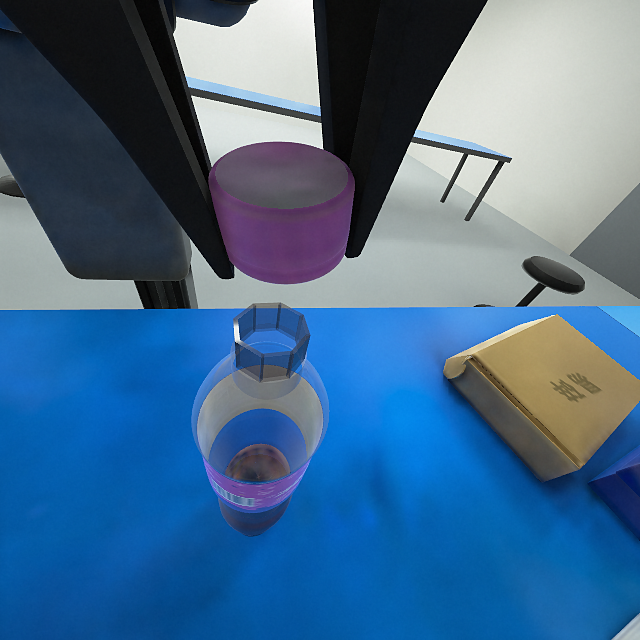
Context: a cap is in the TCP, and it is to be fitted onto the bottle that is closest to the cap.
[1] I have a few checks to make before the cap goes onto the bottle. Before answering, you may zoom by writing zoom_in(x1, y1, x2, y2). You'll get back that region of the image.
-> zoom_in(90, 140, 410, 460)
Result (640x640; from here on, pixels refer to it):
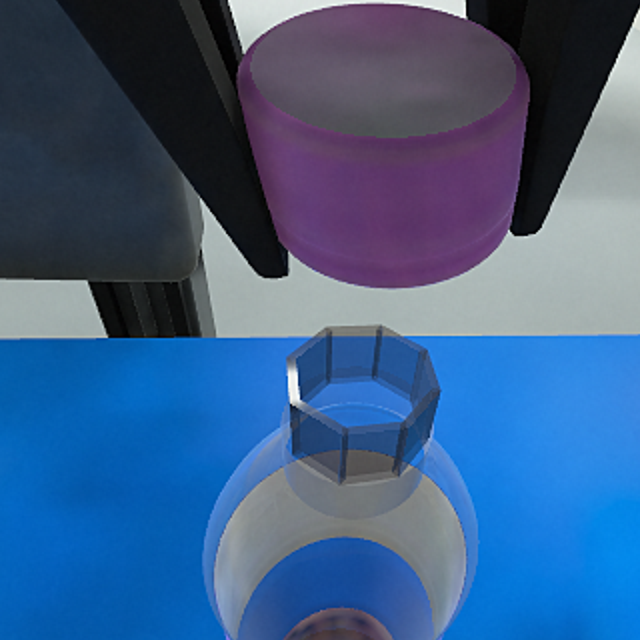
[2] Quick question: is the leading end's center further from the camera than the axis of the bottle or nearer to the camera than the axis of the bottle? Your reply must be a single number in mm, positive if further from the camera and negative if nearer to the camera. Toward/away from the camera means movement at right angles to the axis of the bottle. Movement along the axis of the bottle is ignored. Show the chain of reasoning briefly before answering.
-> Leading end at (393, 201), bottle at (364, 373)
Gap along the axis ≈ 28.5 mm
Pushed straight on, it lands at (375, 360)
Its miss has a component of 14.6 px further from the camera
Scale that way ≈ 4.43 px/mm
Offset = 14.6 / 4.43 = 3.3 mm
Answer: 3.3
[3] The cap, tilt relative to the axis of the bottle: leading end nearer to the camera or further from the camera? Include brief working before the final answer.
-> If it were straight, the cap would be seen about 62° from end-on
It's seen about 51° from end-on
Its top leans 62 - 51 = 11° nearer to the camera, so its leading end points further from the camera
Answer: Further
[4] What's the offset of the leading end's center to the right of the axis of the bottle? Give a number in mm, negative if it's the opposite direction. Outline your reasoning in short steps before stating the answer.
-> Leading end at (393, 201), bottle at (364, 373)
Gap along the axis ≈ 28.5 mm
Pushed straight on, it lands at (375, 360)
Its miss has a component of 9.2 px to the right
Scale that way ≈ 6.29 px/mm
Offset = 9.2 / 6.29 = 1.5 mm
Answer: 1.5
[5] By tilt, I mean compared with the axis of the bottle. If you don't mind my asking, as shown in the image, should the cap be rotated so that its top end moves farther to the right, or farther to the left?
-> Its top end should move 8° farther to the right.
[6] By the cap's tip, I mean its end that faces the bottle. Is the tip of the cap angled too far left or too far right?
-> Too far right
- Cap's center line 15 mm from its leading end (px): (387, 81)
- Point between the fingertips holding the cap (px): (399, 239)
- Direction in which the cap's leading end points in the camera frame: [-0.07, 0.57, 0.82]
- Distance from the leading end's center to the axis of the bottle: 3.6 mm
